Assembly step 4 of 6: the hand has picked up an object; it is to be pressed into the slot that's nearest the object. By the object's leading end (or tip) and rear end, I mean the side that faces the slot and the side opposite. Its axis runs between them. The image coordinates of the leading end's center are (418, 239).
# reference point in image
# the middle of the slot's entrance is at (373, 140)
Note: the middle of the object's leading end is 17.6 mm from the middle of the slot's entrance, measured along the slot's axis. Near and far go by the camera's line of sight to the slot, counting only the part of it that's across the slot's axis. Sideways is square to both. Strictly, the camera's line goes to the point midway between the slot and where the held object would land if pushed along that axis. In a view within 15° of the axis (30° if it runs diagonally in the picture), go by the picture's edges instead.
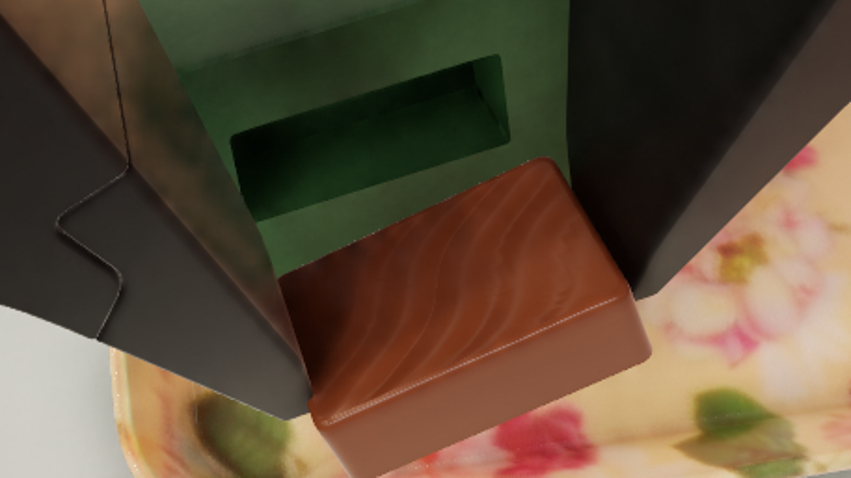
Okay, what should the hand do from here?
Swing the object's rear end 5 degrees toward the viewer, pivoting on its leading end. Twist it 12 degrees clockwise, as seen from its rear end. Then push it straight in.
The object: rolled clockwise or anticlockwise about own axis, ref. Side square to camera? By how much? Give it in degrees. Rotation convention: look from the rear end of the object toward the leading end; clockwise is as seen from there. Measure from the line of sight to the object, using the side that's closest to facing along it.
Anticlockwise, 2 degrees
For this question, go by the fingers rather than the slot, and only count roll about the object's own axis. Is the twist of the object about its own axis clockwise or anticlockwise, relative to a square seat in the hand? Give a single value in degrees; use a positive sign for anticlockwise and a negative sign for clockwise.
12
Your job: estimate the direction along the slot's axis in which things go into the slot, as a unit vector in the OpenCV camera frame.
[-0.26, -0.70, 0.66]
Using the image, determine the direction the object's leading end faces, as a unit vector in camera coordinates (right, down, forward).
[-0.28, -0.76, 0.59]
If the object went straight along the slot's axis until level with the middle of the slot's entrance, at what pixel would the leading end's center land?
(372, 139)
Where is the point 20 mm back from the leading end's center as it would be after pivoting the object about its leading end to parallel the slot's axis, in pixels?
(484, 382)
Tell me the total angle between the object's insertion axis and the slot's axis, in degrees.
5 degrees
